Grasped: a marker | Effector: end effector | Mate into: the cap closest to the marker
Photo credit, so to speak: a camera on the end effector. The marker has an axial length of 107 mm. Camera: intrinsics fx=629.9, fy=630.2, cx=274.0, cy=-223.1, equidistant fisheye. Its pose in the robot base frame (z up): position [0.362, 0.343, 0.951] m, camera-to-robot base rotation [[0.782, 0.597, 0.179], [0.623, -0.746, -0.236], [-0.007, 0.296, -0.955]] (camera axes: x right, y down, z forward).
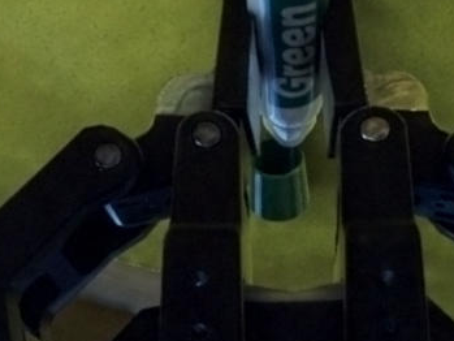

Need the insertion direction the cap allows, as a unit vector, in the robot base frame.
[0.65, -0.76, 0.01]
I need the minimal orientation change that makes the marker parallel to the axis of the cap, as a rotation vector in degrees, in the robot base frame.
[-7, -6, 1]
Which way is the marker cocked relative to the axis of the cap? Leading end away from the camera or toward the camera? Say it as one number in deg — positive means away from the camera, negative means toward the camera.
10
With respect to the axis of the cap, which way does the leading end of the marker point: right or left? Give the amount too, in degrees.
0°
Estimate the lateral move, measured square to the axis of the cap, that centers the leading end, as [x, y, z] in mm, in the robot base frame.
[-3.1, -2.7, 0.1]
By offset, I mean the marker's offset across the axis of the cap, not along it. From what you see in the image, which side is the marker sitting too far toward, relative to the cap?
The right
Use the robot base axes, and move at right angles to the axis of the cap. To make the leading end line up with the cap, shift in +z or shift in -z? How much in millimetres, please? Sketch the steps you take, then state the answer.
Move right ≈ -4.1 mm, along [0.76, 0.65, -0.03]
Move away from the camera ≈ 0.1 mm, along [-0.02, -0.02, -1.00]
z: -4.1 × -0.03 + 0.1 × -1.0 = 0.0 mm
So: 0.0 mm
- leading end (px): x=289, y=135
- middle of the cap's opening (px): x=276, y=156
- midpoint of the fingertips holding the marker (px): x=287, y=5
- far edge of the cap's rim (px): x=275, y=138
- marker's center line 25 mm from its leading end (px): x=289, y=86
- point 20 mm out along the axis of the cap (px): x=273, y=112
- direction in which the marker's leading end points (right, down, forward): [0.02, 0.89, 0.45]
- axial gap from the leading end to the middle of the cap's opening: 10.0 mm
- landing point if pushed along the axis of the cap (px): x=290, y=156
